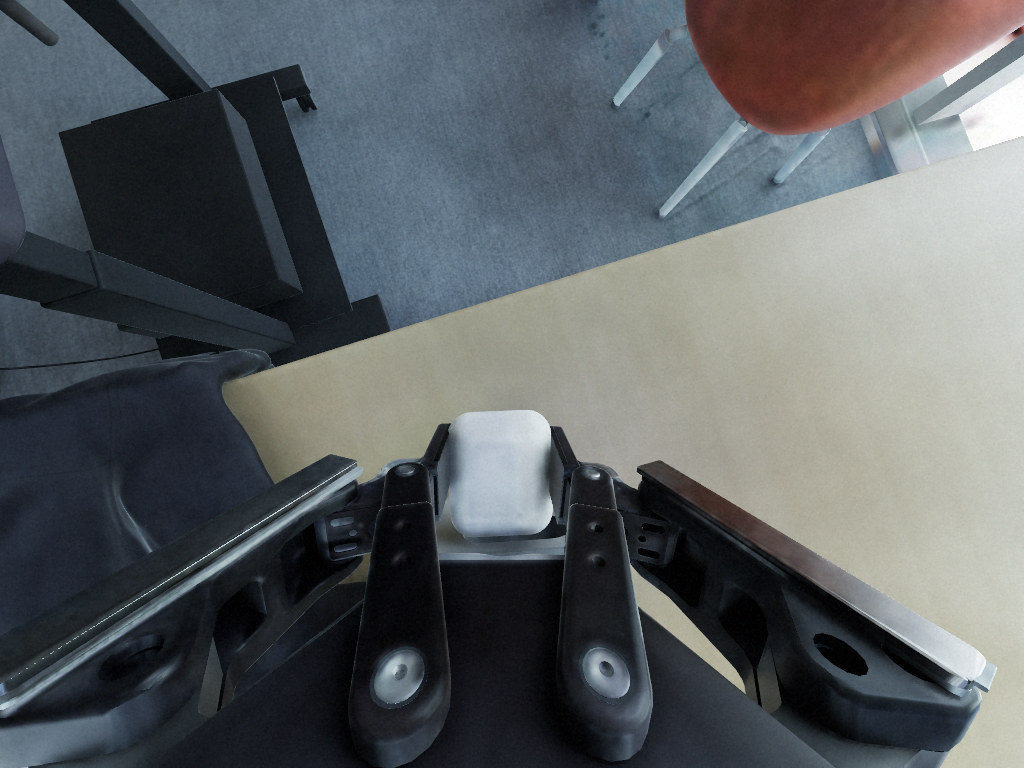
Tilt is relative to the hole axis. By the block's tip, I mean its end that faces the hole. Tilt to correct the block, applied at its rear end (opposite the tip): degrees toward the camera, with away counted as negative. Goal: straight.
-9°
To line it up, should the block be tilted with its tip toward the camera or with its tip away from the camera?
Tilt it 9° with its tip toward the camera.
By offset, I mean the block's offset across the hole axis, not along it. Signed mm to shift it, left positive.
-7 mm
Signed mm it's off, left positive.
7 mm
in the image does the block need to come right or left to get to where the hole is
right
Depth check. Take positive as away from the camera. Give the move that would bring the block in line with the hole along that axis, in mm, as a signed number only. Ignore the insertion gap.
+6
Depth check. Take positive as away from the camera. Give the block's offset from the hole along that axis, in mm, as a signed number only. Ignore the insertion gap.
-6
